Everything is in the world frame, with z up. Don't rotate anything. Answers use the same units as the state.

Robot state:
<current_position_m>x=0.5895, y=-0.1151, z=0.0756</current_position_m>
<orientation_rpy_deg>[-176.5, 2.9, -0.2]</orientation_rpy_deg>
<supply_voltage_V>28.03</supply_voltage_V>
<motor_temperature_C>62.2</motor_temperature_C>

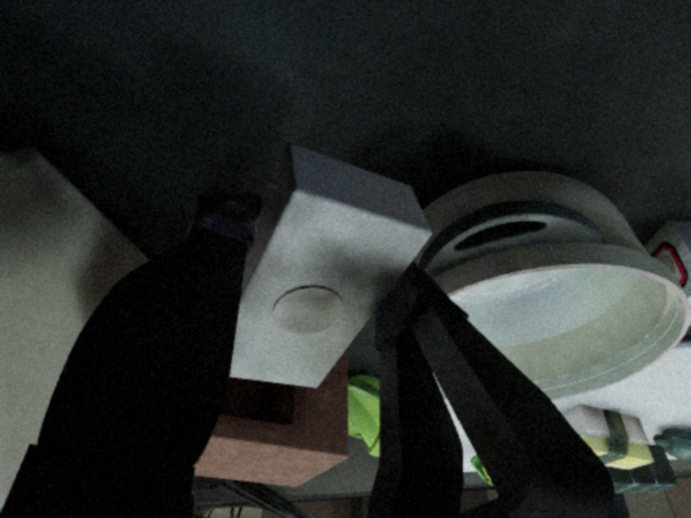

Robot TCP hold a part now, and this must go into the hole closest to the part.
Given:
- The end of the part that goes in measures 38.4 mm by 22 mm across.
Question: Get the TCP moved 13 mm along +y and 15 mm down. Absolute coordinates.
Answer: x=0.5895, y=-0.1021, z=0.0606
